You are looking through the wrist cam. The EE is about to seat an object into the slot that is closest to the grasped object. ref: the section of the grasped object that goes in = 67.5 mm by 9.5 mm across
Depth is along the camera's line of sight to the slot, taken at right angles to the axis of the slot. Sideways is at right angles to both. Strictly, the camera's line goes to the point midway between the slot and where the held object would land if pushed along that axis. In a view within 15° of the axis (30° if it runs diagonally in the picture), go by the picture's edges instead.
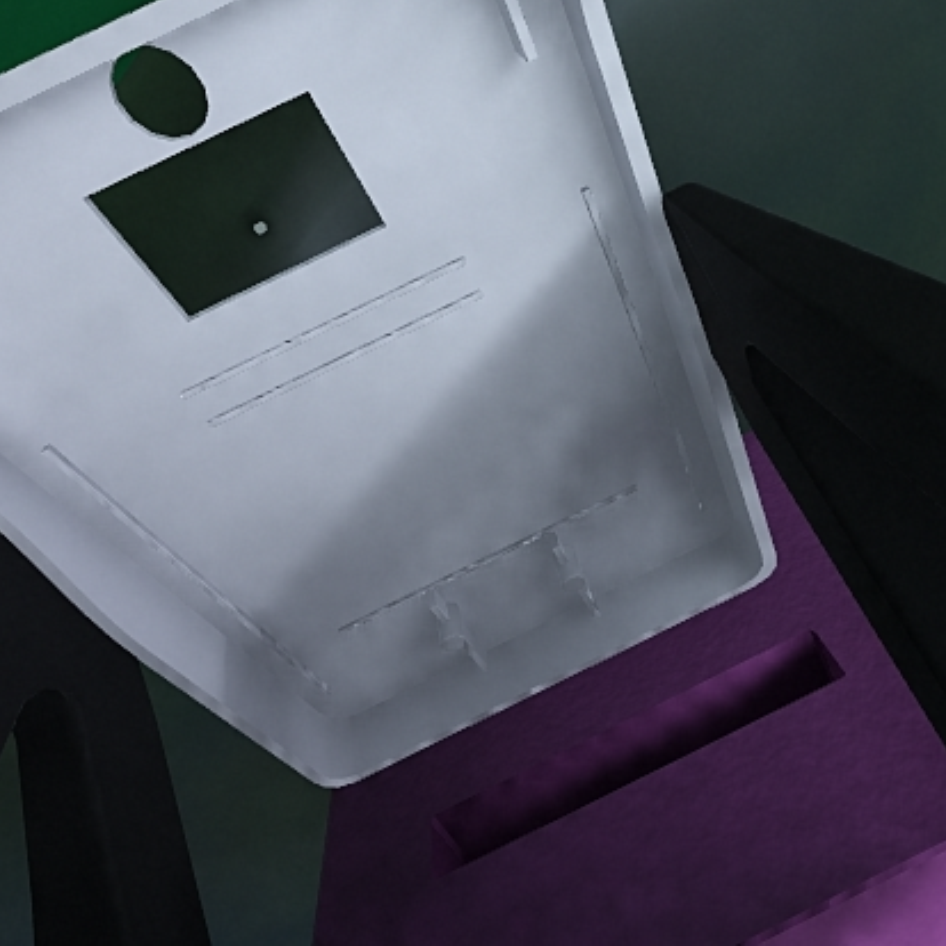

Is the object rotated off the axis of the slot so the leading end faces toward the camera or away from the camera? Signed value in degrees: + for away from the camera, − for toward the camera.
+13
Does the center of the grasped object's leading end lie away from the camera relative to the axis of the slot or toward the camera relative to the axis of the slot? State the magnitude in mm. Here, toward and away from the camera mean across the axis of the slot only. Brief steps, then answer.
Leading end at (548, 655), slot at (630, 749)
Gap along the axis ≈ 24.6 mm
Pushed straight in, it lands at (614, 762)
Its miss has a component of 1.1 px toward the camera
Scale that way ≈ 5.61 px/mm
Offset = 1.1 / 5.61 = 0.2 mm
=> Toward, 0.2 mm
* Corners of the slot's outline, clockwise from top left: (430, 816), (812, 627), (847, 675), (431, 881)
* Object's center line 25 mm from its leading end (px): (474, 552)
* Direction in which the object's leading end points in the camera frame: [0.35, 0.73, 0.59]
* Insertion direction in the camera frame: [0.40, 0.83, 0.39]
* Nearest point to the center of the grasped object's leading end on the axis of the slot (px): (566, 641)
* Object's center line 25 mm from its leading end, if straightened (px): (467, 522)
